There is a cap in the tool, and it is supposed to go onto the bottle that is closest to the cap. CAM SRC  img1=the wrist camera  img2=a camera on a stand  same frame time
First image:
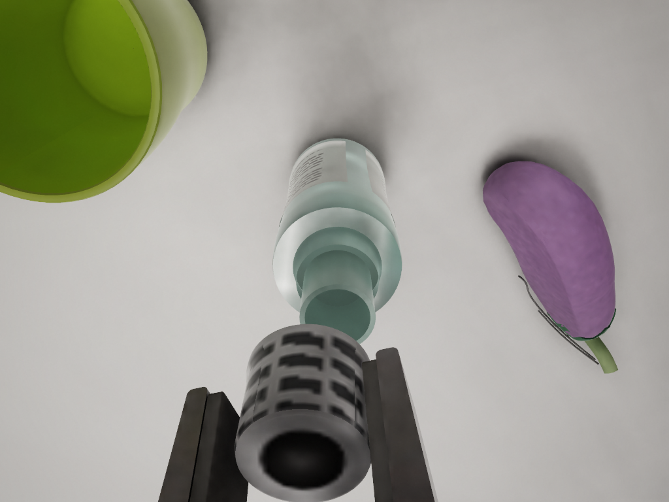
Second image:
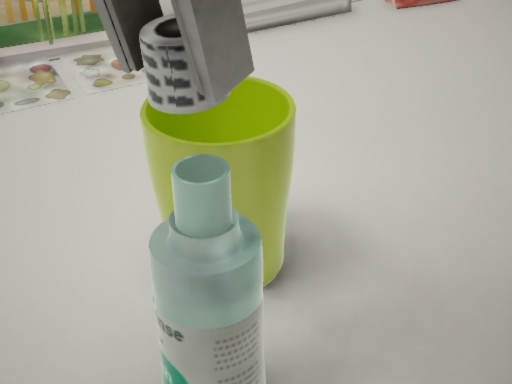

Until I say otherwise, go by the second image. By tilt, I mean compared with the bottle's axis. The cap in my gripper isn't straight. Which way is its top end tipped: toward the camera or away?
Toward the camera.
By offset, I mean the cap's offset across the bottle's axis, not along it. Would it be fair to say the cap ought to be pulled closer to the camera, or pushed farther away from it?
pulled
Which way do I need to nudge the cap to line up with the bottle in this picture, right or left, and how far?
Right, 2 mm
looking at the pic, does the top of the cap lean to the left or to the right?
left
